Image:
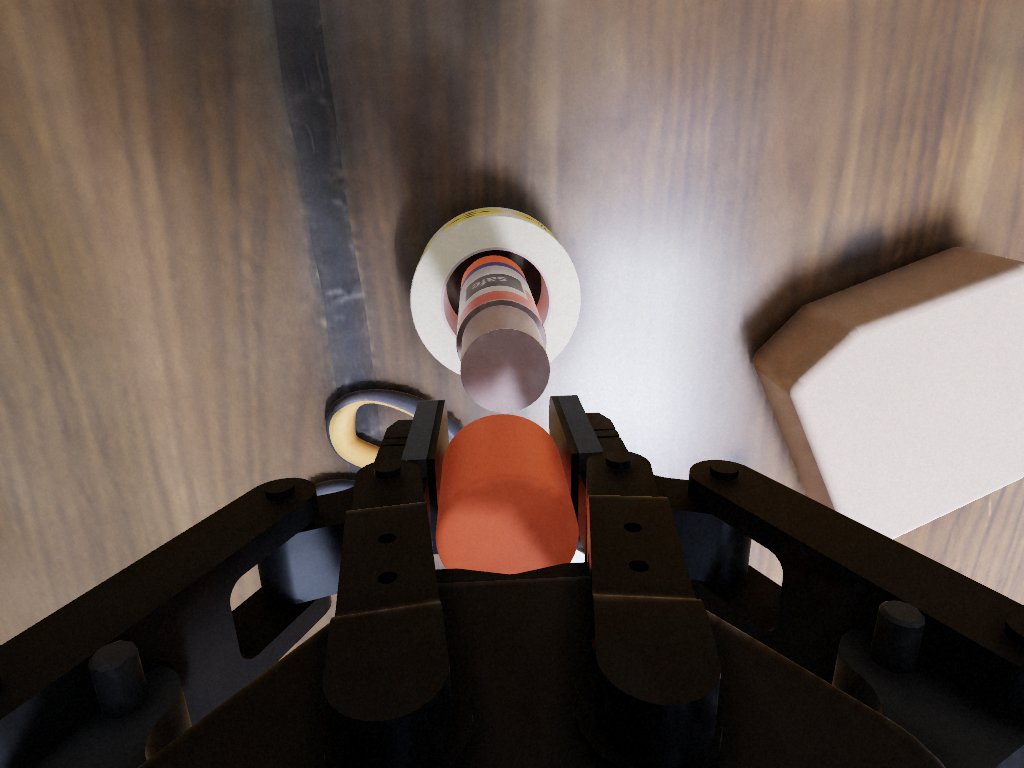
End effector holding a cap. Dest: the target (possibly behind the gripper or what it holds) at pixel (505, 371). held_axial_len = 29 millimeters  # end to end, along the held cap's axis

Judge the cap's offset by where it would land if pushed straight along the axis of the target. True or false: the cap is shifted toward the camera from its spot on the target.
False
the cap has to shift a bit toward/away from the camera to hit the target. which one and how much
toward, 12 mm
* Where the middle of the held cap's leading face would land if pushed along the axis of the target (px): (497, 414)
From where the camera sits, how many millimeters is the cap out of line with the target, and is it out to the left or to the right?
3 mm, to the left
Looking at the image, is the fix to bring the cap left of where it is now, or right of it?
The fix is to bring it right.
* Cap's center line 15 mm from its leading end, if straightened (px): (505, 505)
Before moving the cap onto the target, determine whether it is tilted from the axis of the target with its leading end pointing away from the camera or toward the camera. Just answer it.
Away
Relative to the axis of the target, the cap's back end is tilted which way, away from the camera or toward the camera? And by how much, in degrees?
2.0° toward
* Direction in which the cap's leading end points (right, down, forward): [-0.05, -0.34, 0.94]
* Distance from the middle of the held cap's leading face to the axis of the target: 12 mm
